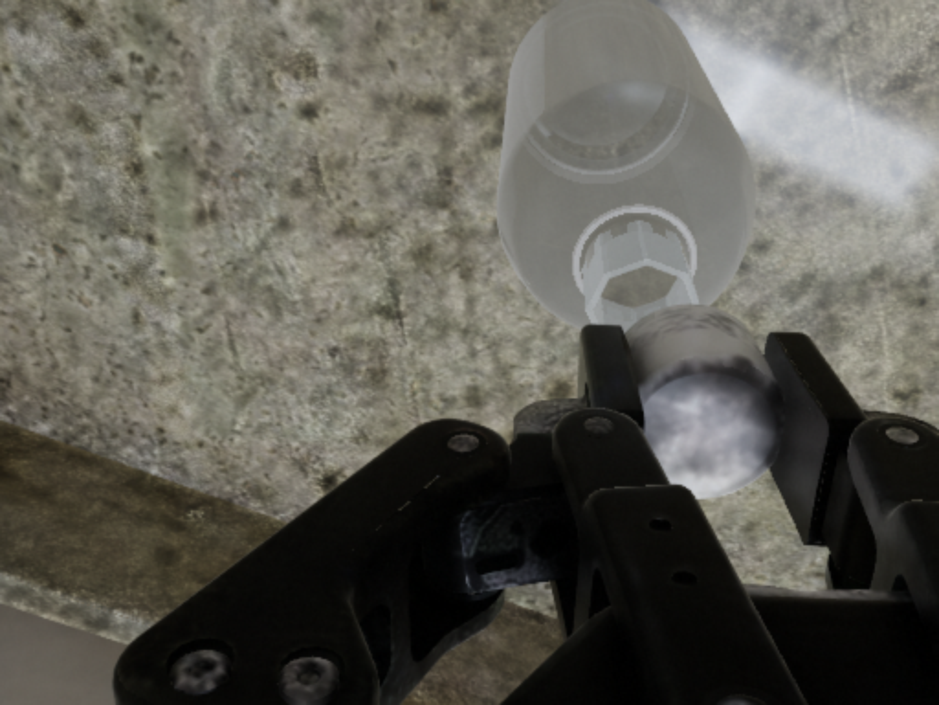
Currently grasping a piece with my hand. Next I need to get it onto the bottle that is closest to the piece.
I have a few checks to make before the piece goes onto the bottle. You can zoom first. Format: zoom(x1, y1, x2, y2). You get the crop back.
zoom(480, 180, 840, 540)
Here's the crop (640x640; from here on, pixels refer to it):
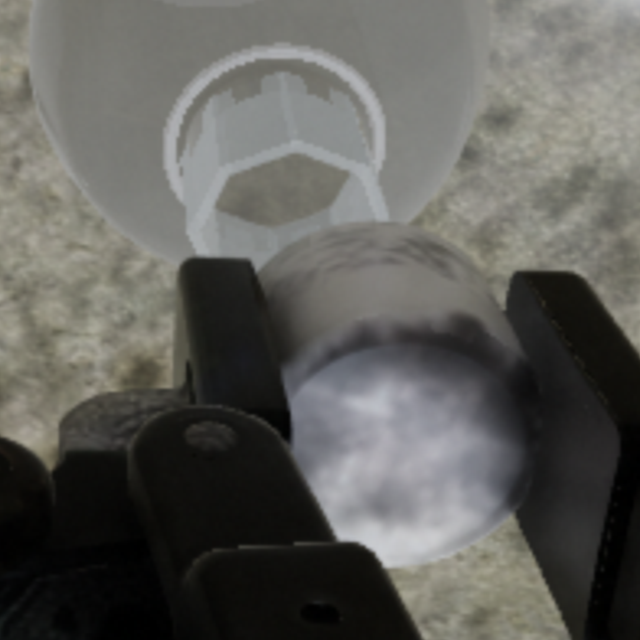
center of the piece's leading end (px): [362, 345]
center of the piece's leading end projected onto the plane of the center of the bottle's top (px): [342, 260]
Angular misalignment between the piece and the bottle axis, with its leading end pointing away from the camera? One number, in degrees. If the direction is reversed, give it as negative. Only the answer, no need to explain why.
5
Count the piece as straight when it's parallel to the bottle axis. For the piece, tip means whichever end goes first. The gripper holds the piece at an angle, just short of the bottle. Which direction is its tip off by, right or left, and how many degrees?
Left, 2 degrees
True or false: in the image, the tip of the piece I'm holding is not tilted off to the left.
False
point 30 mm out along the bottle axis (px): [317, 379]
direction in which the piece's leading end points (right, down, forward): [0.06, -0.43, 0.90]
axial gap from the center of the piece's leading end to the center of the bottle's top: 17.9 mm
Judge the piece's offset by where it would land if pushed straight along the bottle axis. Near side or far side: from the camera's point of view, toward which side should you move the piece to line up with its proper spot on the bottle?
Near side
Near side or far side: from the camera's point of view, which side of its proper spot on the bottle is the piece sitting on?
Far side
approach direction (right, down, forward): [0.07, -0.52, 0.85]
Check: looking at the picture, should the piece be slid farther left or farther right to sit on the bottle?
Farther left
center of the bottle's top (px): [289, 232]
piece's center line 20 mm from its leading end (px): [394, 440]
